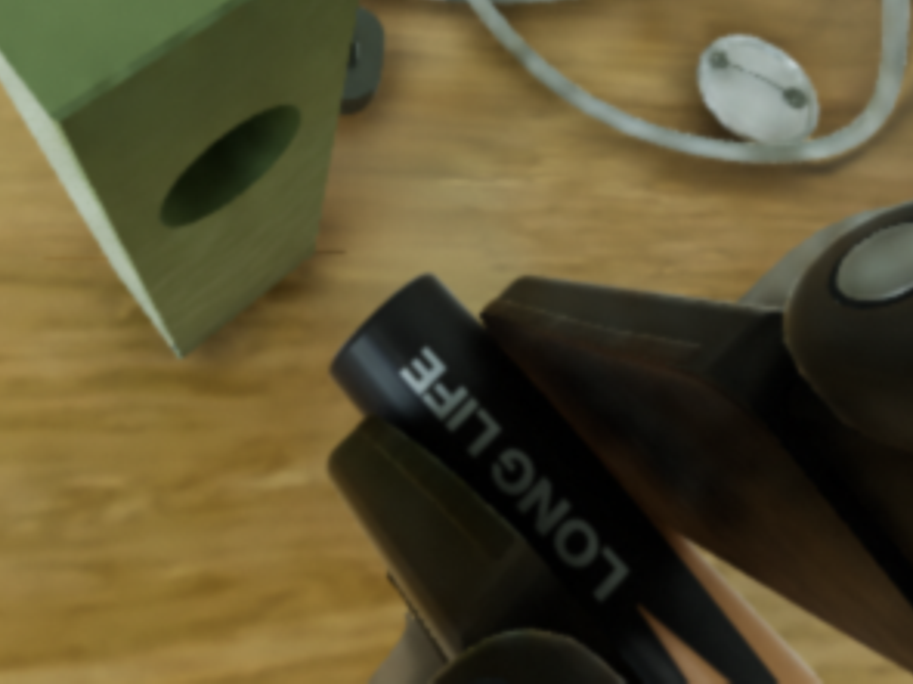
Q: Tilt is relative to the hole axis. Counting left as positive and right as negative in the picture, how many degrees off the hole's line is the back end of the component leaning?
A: -2°

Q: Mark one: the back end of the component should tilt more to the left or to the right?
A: left

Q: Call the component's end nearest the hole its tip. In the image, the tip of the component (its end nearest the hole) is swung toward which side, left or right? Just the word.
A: left

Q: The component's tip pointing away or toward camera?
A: away

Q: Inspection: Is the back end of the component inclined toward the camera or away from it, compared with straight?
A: The back end is inclined 3° toward the camera.

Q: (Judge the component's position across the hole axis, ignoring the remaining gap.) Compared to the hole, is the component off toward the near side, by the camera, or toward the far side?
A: Toward the near side, 5.2 mm.
